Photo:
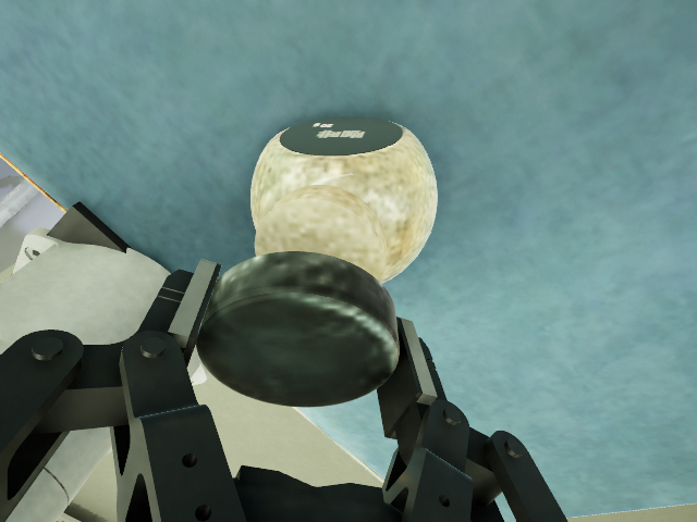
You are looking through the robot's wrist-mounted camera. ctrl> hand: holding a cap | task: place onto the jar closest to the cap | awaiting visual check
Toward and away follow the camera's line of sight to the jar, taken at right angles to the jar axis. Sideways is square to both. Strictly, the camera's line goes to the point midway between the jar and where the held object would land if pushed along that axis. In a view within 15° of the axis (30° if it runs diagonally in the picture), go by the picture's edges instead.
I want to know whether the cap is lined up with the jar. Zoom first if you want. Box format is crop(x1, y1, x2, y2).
crop(130, 120, 490, 480)
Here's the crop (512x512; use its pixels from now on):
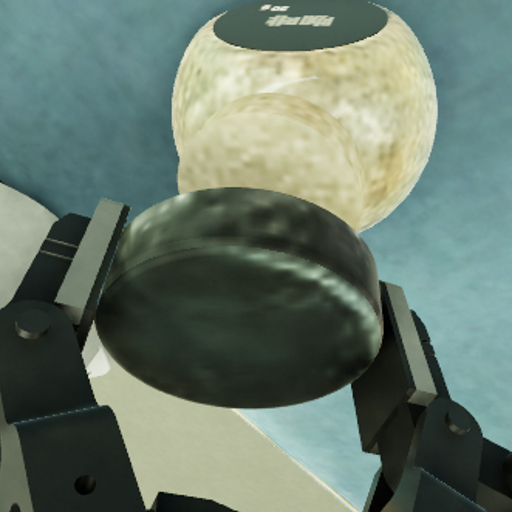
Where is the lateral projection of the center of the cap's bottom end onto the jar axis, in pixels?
(235, 270)
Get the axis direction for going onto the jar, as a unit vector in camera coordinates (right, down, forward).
[0.19, -0.56, 0.81]
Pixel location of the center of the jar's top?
(267, 198)
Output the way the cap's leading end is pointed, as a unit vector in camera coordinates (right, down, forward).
[0.00, -0.68, 0.73]
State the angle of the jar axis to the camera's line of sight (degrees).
38
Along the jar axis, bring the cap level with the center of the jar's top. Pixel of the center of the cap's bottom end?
(276, 211)
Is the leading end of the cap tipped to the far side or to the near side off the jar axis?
Near side
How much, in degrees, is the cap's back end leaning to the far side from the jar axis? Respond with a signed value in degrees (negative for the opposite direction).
4
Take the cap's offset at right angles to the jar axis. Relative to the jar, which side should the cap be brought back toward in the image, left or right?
Left
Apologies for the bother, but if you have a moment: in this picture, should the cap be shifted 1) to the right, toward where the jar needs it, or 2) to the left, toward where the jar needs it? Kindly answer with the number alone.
2
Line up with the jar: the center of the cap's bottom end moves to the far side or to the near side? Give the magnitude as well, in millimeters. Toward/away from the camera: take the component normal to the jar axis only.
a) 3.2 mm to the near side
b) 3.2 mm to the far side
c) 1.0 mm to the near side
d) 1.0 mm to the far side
a
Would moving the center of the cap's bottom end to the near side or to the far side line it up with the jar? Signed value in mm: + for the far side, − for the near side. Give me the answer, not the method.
-3.2
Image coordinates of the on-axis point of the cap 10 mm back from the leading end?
(242, 318)
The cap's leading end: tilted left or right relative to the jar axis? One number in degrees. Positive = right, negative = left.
-13
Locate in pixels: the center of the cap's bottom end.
(246, 284)
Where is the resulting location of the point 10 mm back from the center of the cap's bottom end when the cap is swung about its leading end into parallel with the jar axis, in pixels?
(234, 314)
